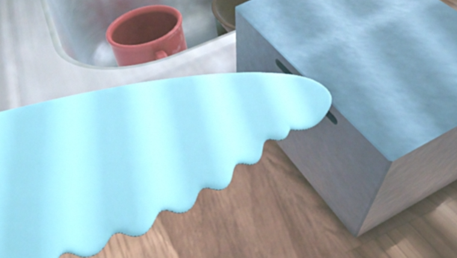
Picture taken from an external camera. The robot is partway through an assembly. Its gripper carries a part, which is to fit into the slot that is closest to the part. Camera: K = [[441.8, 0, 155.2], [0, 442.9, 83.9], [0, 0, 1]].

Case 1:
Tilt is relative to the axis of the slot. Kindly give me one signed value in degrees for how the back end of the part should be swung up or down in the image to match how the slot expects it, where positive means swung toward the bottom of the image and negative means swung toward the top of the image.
+10°
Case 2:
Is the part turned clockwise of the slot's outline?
Yes.
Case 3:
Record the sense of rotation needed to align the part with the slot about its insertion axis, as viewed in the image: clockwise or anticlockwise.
anticlockwise
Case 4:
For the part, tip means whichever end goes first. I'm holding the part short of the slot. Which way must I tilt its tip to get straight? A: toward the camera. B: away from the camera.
A
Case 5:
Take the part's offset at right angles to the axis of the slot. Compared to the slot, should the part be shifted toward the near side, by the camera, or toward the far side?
Toward the far side, 18.0 mm.
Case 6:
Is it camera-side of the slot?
Yes.
